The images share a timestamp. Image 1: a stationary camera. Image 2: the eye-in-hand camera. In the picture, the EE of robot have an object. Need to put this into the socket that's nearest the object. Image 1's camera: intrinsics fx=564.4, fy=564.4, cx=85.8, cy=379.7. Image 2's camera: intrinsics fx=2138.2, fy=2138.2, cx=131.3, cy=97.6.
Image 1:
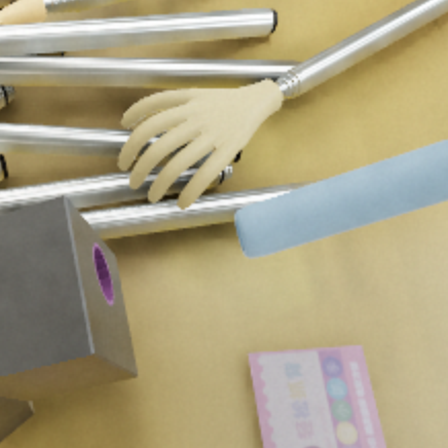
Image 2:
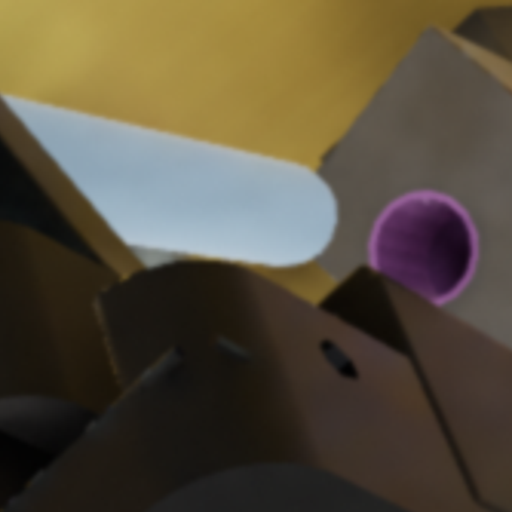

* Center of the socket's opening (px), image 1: (103, 274)
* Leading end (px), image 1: (239, 235)
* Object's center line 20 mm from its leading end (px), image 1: (326, 208)
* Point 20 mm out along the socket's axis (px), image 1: (181, 252)
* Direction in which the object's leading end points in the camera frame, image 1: [-0.94, 0.26, 0.23]
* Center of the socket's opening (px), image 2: (422, 249)
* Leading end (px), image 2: (298, 216)
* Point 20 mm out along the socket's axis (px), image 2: (362, 233)
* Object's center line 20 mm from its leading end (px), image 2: (212, 200)
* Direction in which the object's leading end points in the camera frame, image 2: [0.56, 0.14, 0.82]
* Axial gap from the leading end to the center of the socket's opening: 34.0 mm
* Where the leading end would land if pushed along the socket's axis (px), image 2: (406, 244)
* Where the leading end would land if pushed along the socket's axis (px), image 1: (105, 273)
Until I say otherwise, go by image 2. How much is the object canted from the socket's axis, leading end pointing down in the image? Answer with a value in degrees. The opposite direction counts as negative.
-2
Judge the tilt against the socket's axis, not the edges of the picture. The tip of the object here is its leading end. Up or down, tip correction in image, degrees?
Down 2°
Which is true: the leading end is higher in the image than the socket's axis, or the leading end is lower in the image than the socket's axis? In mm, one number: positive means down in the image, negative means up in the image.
-0.1
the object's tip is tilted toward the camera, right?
yes
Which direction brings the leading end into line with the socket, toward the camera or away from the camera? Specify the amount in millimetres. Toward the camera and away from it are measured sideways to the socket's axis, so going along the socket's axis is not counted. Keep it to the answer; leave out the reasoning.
2.5 mm toward
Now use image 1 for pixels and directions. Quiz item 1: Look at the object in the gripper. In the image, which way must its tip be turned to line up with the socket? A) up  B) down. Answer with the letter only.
A
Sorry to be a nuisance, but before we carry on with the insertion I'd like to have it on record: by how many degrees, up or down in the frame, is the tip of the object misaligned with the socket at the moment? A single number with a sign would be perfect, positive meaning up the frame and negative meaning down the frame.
-2°
